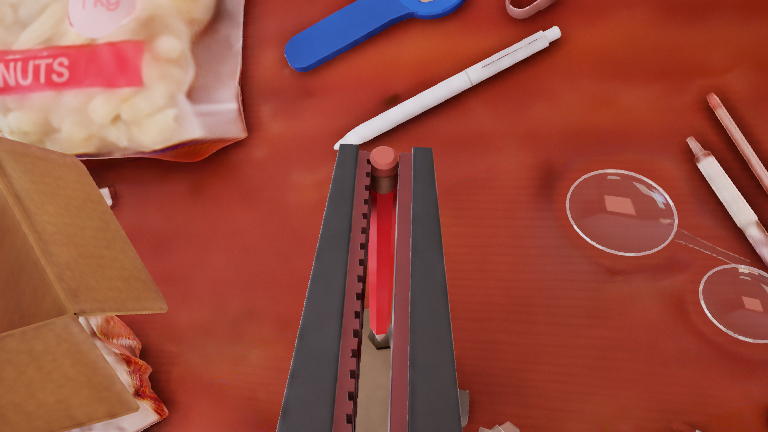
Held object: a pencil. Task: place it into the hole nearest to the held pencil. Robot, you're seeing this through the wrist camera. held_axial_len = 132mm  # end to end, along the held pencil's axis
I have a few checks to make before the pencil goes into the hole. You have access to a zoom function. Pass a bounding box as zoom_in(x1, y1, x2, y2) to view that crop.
zoom_in(310, 300, 410, 400)
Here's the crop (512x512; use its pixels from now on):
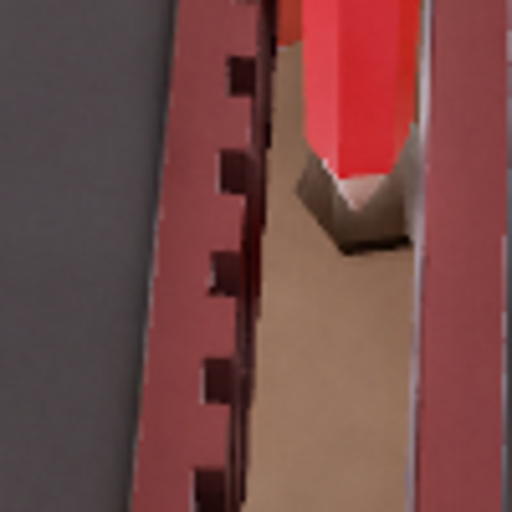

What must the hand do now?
Swing the pencil's back end 2.8° toward the viewer, pivoting on its leading end. Move the pencil 0.0036 m away from the viewer. Then push it straight in.
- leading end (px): (357, 210)
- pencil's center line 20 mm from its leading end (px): (359, 123)
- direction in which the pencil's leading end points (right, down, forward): [-0.01, 0.49, 0.87]
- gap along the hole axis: 0.0046 m
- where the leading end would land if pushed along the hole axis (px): (358, 226)
